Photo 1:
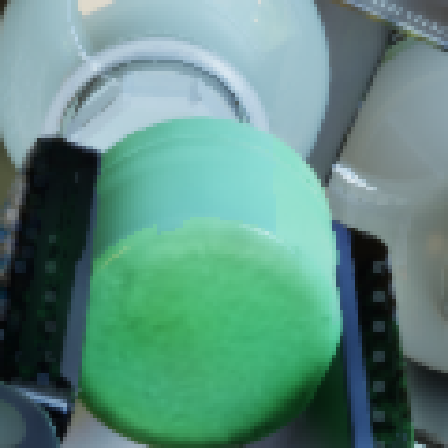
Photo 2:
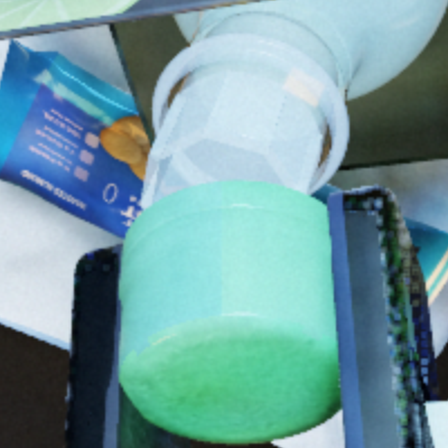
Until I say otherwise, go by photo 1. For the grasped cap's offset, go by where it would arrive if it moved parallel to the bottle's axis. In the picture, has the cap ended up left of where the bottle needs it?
No
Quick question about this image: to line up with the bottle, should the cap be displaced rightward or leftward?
It should be displaced leftward.
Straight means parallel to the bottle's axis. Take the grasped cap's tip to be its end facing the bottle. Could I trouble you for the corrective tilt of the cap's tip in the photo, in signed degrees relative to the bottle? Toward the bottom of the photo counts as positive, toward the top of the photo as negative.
+17°
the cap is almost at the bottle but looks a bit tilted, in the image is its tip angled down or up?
its tip is angled up.
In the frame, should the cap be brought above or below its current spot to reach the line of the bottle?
Above
